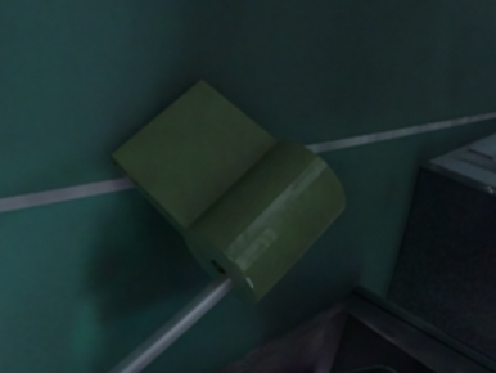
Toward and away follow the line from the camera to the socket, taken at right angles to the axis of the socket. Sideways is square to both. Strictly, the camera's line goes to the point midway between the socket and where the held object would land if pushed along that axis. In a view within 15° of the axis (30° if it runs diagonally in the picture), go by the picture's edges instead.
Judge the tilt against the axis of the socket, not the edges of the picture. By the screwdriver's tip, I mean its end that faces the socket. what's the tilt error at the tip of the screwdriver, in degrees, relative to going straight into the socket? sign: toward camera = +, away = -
-10.9°
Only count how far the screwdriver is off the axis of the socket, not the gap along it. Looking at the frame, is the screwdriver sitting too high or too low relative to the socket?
Too low
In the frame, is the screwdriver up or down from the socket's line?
It's down from the line in the frame.
